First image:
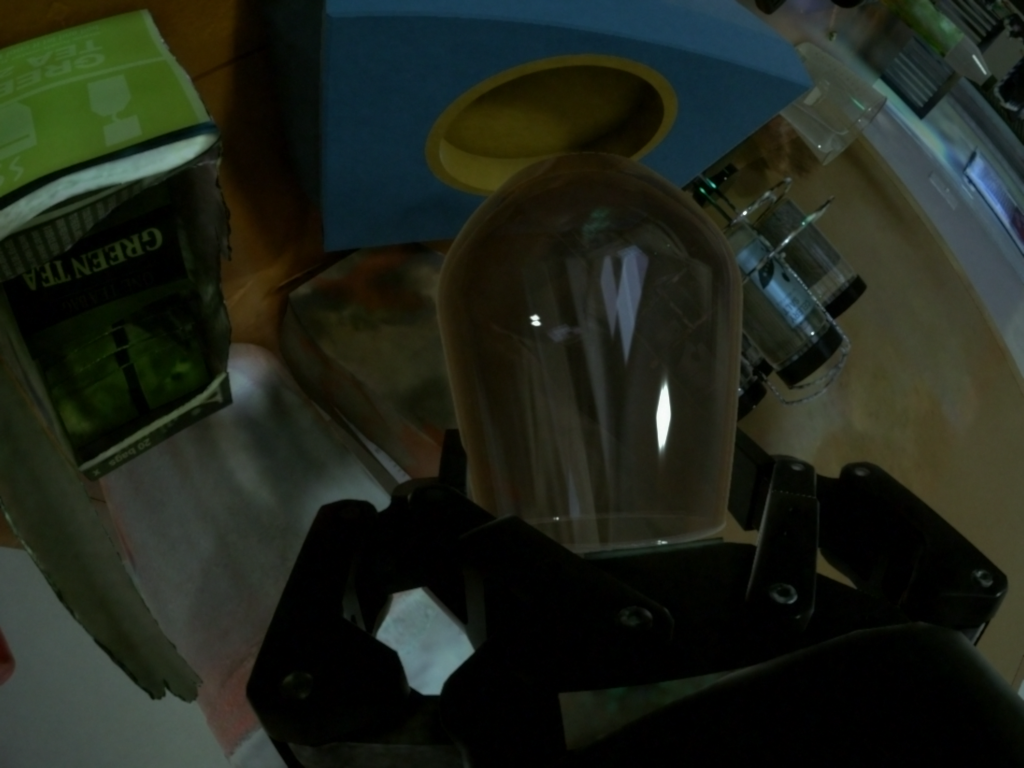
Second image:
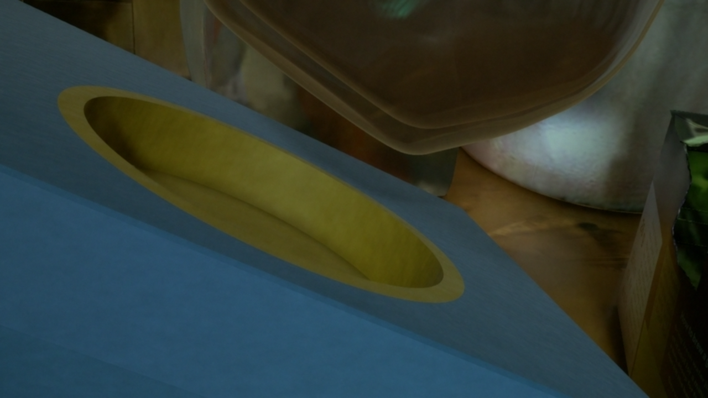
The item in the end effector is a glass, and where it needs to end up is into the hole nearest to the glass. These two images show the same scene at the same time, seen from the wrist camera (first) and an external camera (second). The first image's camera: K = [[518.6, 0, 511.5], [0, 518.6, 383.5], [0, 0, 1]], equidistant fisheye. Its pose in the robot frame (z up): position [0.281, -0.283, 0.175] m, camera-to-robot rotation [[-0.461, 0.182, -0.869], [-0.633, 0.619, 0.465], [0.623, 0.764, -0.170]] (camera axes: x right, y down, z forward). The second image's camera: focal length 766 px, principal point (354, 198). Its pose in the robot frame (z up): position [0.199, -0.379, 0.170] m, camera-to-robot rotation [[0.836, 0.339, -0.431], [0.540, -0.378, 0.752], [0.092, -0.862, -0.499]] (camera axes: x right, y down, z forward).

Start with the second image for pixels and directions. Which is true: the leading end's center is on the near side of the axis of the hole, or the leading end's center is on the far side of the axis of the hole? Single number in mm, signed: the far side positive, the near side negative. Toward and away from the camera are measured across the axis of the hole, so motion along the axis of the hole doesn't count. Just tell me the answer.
-1.4
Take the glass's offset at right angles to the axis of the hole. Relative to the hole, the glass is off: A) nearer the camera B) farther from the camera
A
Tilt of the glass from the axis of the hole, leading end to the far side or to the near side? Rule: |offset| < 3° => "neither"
neither
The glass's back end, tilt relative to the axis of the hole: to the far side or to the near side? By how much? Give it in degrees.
1° to the far side
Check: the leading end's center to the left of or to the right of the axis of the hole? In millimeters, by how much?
3.0 mm left
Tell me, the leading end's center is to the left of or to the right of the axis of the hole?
Left
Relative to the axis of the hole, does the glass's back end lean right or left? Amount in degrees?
10° right
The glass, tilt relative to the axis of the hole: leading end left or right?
Left
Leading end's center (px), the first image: (579, 192)
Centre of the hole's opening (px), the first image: (554, 138)
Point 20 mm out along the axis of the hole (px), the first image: (568, 187)
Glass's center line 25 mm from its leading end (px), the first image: (586, 260)
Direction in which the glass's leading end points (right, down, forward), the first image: [-0.04, -0.99, 0.15]
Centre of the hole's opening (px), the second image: (273, 184)
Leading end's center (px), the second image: (307, 81)
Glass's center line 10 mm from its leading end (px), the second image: (337, 40)
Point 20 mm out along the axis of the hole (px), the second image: (316, 97)
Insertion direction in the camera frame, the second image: [-0.45, 0.87, 0.19]
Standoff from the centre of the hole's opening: 22.2 mm
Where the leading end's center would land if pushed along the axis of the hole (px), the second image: (259, 179)
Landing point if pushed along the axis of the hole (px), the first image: (563, 137)
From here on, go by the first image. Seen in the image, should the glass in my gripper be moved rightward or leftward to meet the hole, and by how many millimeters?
Leftward, 3.2 mm
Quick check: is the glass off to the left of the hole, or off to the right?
It's off to the right.
